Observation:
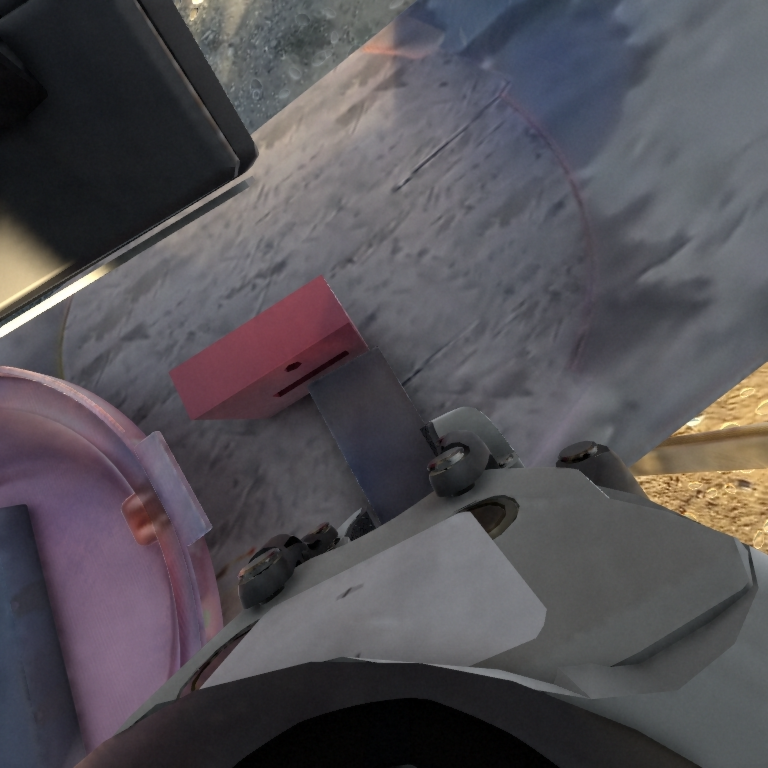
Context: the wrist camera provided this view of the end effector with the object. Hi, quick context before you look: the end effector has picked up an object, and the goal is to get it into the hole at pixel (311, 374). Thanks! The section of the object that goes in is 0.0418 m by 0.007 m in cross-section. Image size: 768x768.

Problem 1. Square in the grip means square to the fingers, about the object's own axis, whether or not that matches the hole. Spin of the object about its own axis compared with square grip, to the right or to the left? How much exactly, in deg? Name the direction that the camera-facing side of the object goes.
2.7 deg right
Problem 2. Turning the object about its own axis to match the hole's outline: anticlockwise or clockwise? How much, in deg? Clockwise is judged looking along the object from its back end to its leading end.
2.3 deg anticlockwise
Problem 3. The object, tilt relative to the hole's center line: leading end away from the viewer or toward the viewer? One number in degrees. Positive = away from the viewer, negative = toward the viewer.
-0.8
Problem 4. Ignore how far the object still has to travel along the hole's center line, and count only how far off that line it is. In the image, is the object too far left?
No
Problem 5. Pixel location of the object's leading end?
[342, 365]
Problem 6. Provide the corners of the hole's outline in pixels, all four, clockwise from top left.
[271, 396], [345, 349], [349, 353], [279, 397]
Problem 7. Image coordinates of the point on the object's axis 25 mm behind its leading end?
[365, 407]
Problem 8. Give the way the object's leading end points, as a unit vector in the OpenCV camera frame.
[-0.50, -0.85, 0.14]
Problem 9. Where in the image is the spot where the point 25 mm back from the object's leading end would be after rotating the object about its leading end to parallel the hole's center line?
[366, 407]
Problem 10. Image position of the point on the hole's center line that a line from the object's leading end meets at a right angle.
[314, 379]
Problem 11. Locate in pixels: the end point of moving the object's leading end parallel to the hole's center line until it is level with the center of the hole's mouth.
[339, 360]
